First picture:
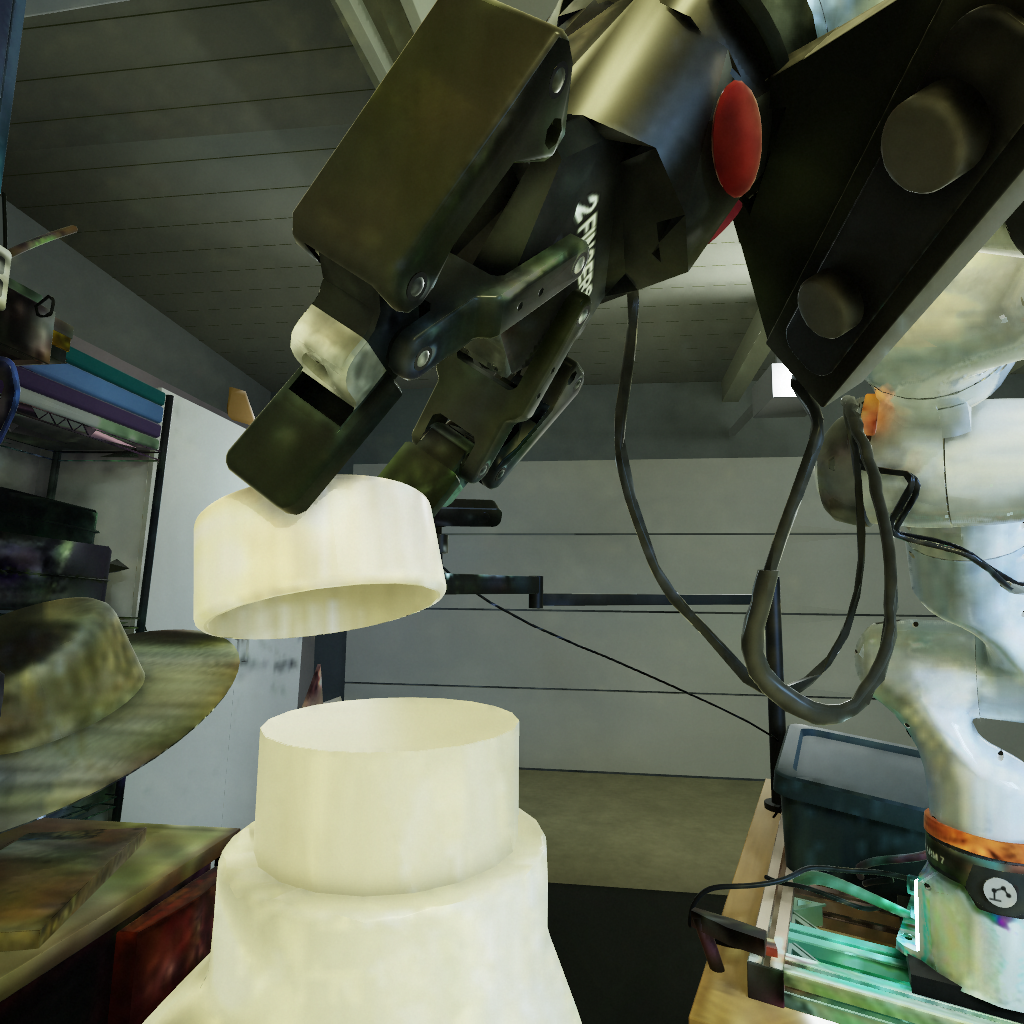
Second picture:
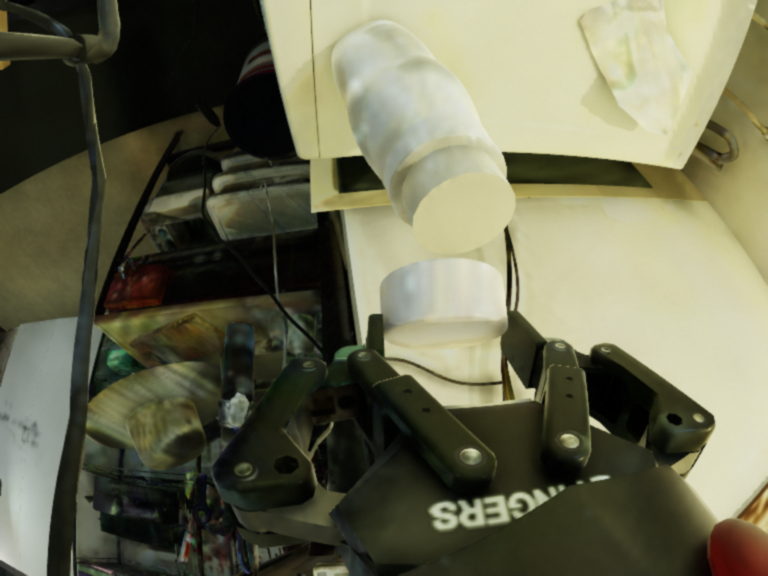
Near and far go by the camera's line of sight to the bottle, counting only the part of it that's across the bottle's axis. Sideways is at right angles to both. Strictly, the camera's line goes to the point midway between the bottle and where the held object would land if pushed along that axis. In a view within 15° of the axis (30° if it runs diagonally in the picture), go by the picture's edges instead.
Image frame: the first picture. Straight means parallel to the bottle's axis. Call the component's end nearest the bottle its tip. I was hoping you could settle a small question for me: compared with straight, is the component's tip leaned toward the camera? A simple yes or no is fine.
Yes
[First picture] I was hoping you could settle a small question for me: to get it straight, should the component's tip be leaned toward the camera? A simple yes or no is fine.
No
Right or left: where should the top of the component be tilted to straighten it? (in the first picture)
right
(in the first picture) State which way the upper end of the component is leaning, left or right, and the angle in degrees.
Left, 9 degrees
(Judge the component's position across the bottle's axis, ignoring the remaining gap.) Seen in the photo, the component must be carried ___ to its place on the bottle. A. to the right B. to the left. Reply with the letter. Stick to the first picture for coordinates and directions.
A
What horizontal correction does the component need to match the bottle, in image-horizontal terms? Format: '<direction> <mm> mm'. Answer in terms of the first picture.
right 16 mm
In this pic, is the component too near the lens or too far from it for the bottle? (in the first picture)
Too far
